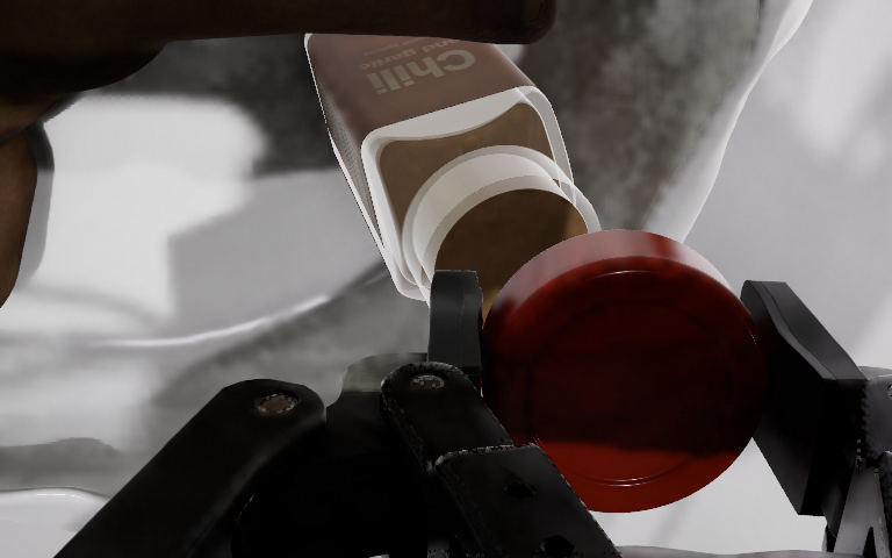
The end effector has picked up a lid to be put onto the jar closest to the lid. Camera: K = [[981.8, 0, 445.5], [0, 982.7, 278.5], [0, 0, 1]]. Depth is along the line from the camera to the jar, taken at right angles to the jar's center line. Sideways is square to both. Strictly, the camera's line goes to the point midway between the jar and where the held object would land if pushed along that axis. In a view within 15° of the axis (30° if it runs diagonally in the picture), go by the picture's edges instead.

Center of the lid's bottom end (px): (611, 354)
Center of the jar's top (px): (513, 262)
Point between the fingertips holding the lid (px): (603, 323)
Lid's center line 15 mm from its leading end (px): (627, 394)
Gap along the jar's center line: 38 mm

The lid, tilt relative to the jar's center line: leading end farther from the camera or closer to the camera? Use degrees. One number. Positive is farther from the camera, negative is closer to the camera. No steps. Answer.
19

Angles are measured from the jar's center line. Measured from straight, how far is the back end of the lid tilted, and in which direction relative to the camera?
19°, toward the camera

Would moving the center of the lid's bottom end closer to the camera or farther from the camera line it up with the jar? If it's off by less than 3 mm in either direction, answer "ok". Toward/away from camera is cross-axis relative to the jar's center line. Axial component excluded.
ok

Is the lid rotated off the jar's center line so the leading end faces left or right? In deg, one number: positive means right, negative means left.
6
